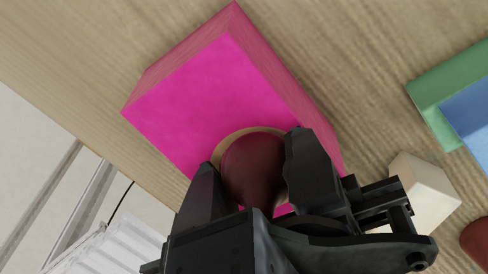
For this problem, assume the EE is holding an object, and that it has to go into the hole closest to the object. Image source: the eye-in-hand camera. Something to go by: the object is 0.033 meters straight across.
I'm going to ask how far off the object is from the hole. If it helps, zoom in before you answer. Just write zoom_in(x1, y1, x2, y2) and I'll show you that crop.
zoom_in(210, 60, 370, 220)
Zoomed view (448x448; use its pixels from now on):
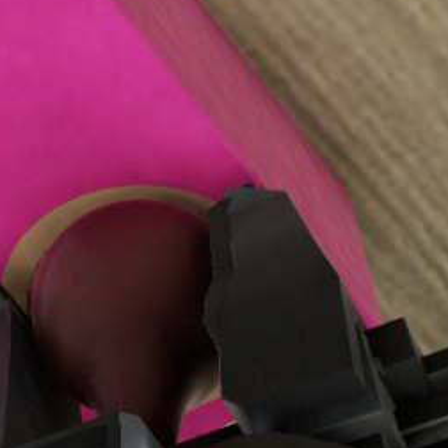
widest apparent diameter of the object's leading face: 187 px
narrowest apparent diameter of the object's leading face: 153 px
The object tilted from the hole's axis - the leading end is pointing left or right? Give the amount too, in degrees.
1° left
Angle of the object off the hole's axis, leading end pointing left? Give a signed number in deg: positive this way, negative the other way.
1
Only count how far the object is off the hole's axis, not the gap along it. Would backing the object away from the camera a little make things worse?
No
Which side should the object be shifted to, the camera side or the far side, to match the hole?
The far side, 8.7 mm.
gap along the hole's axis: 2.9 mm
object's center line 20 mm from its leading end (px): (140, 354)
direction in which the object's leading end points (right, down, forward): [0.03, -0.53, 0.85]
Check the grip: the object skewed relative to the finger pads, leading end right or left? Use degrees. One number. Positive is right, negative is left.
0
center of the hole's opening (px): (141, 307)
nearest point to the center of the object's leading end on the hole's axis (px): (141, 318)
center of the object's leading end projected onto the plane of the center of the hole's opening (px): (140, 263)
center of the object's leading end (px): (140, 274)
